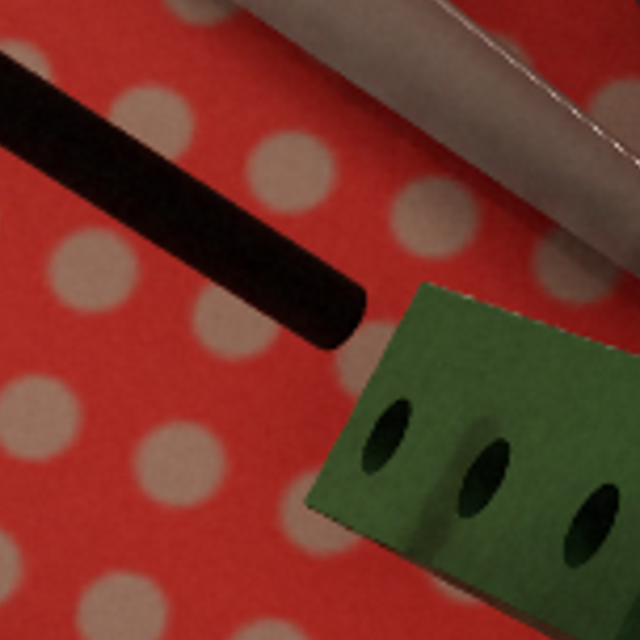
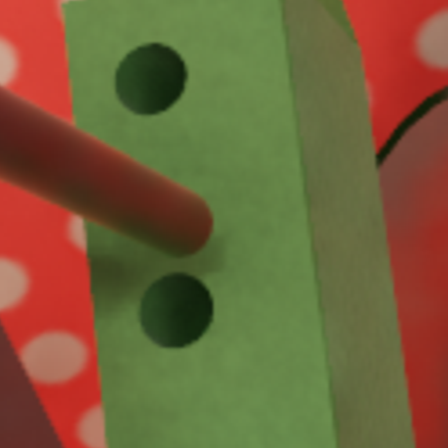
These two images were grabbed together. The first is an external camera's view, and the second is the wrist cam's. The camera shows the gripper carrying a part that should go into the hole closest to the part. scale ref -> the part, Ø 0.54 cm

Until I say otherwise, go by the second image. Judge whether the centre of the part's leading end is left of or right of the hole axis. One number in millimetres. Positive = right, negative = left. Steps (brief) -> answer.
Leading end at (179, 223), hole at (176, 310)
Gap along the axis ≈ 13.7 mm
Pushed straight in, it lands at (232, 265)
Its miss has a component of 58.0 px right
Scale that way ≈ 11.91 px/mm
Offset = 58.0 / 11.91 = 4.9 mm
=> 4.9
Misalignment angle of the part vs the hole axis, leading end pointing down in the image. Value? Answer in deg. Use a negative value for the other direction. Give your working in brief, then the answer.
Leading end at (179, 223)
30 mm back along its center line: (70, 168)
If it were straight, that would be at (42, 115)
The difference has a component of 55.5 px down in the image
At about 13.97 px/mm, that's 55.5 / 13.97 = 4.0 mm
Its rear end leans asin(4.0 / 30) = 8° that way, so its leading end points up in the image
=> -8
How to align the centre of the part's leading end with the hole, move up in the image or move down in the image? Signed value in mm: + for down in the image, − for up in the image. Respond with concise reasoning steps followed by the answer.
Leading end at (179, 223), hole at (176, 310)
Gap along the axis ≈ 13.7 mm
Pushed straight in, it lands at (232, 265)
Its miss has a component of 39.1 px up in the image
Scale that way ≈ 11.87 px/mm
Offset = 39.1 / 11.87 = 3.3 mm
=> 3.3
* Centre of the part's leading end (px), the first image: (343, 319)
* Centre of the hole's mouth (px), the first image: (483, 478)
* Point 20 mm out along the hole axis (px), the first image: (246, 348)
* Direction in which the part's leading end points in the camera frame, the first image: [0.72, 0.46, 0.52]
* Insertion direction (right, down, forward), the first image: [0.80, 0.45, 0.41]
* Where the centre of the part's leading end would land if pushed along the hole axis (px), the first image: (503, 408)
